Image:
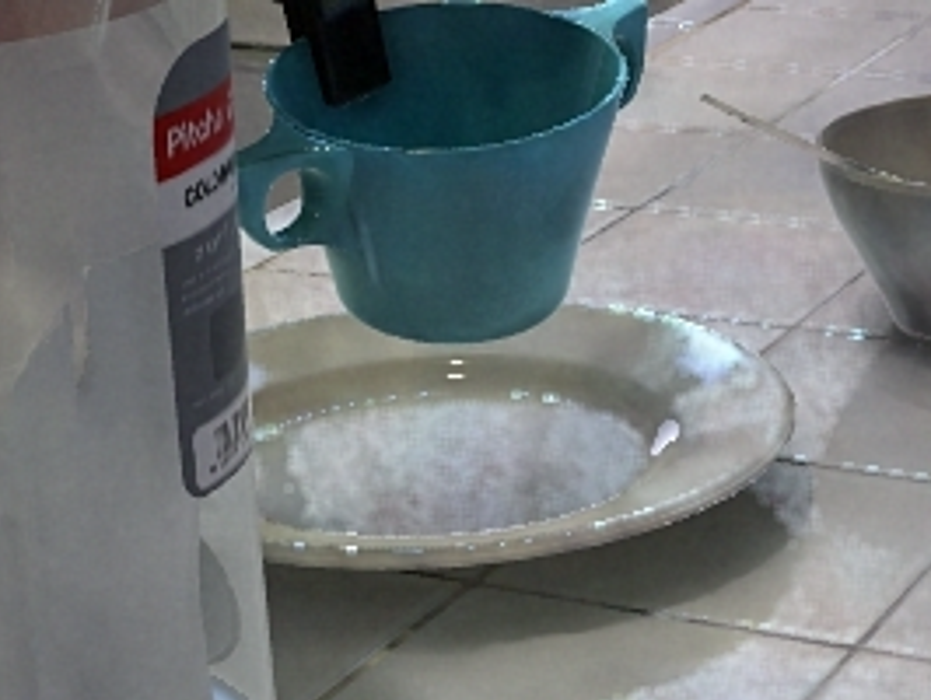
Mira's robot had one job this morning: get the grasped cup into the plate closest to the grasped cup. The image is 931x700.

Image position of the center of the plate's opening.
x=433, y=410
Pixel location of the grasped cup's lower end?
x=455, y=290
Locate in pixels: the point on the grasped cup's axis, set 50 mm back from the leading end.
x=450, y=123
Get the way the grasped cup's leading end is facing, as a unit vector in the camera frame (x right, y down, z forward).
[0.02, 0.78, 0.63]
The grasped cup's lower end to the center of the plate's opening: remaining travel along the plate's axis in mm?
35.6 mm
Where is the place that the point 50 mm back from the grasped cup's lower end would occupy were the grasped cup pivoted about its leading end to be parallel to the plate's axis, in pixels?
x=444, y=113
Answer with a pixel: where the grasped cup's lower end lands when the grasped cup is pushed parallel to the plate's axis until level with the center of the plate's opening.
x=463, y=409
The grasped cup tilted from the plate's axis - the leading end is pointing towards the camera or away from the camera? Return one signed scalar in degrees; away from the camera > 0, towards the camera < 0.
9.5
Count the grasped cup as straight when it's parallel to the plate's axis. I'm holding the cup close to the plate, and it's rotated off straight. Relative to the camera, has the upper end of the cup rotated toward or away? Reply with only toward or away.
toward
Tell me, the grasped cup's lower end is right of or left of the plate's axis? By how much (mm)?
Right, 8.8 mm
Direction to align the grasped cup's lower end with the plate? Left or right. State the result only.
Left
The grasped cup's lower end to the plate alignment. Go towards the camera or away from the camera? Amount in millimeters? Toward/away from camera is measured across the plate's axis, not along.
Unclear from this view: probably between 8.0 mm towards and 5.0 mm away. I'd look again from closer, or from another side.
